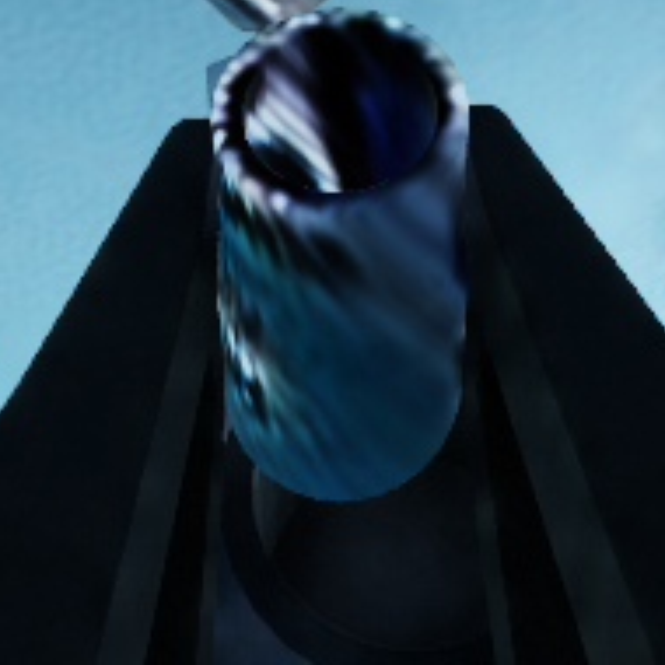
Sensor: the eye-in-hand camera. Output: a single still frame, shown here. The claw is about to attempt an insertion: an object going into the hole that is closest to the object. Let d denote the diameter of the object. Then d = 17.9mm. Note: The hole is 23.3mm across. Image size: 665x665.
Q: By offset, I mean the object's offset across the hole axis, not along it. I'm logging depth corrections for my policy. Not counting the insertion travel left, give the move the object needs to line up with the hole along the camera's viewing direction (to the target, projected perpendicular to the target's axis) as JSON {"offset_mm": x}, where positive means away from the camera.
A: {"offset_mm": -6}
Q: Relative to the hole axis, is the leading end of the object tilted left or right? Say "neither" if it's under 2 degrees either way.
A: neither
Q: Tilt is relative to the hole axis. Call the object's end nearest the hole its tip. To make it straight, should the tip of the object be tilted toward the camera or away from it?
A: The tip should be tilted 4.4° toward the camera.
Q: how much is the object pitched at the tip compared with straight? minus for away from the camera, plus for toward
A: -4.4°
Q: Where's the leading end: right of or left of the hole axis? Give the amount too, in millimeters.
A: Left, 5 mm
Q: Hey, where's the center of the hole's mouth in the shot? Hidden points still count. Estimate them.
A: (410, 476)
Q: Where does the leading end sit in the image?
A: (343, 379)
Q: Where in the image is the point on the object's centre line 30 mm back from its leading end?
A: (340, 128)
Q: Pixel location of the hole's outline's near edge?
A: (413, 652)
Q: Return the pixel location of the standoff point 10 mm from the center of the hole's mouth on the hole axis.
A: (413, 394)
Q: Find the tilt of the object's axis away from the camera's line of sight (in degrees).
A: 28.6 degrees
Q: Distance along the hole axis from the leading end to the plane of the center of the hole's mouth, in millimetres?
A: 3 mm
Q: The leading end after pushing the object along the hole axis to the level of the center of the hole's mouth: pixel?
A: (343, 402)
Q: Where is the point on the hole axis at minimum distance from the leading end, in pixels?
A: (411, 452)
